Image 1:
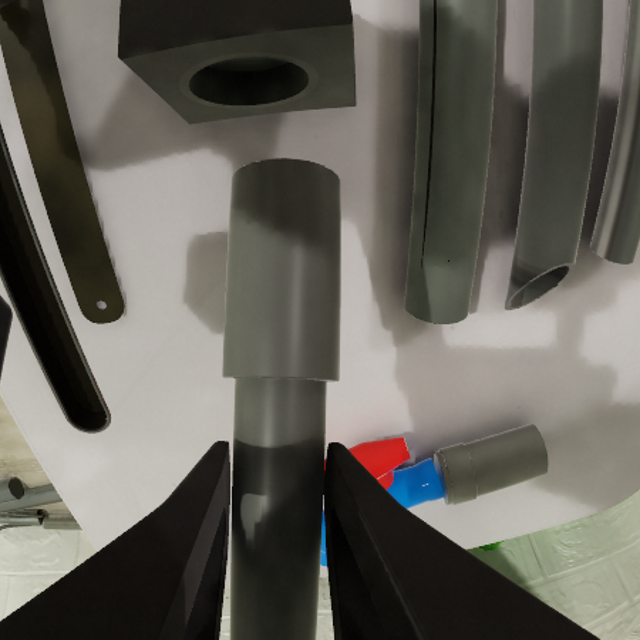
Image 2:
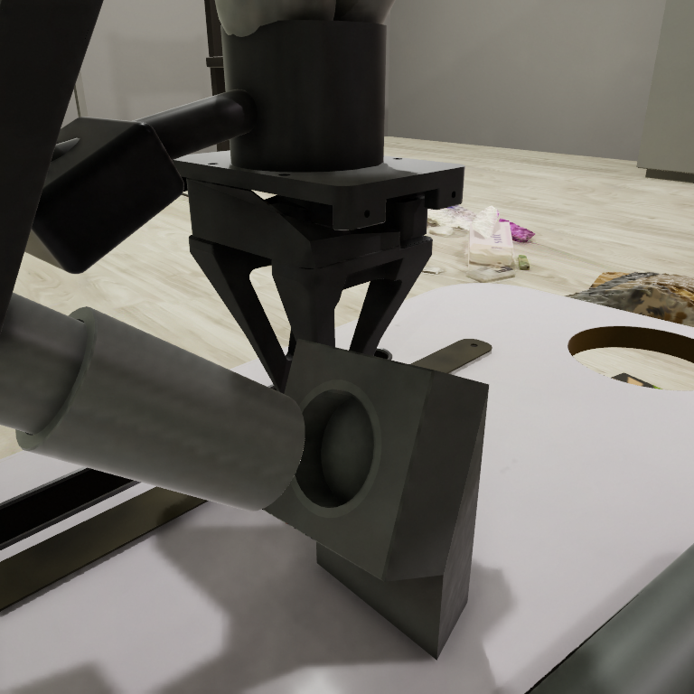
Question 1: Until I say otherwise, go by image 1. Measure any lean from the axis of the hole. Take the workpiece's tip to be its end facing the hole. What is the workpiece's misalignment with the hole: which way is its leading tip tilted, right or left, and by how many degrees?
Right, 5 degrees

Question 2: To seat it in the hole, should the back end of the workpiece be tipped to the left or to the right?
right

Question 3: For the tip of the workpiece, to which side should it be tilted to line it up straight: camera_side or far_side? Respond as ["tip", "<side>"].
["tip", "camera_side"]

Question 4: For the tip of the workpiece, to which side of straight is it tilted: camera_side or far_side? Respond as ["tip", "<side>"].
["tip", "far_side"]

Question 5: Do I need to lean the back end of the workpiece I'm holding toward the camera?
No.

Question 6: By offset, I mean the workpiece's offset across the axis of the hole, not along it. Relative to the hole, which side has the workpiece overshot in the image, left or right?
Right

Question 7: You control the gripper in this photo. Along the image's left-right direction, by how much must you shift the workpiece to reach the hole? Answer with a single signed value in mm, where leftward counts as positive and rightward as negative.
+7.8 mm

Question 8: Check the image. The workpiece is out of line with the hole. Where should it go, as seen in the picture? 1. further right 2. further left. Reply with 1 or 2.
2
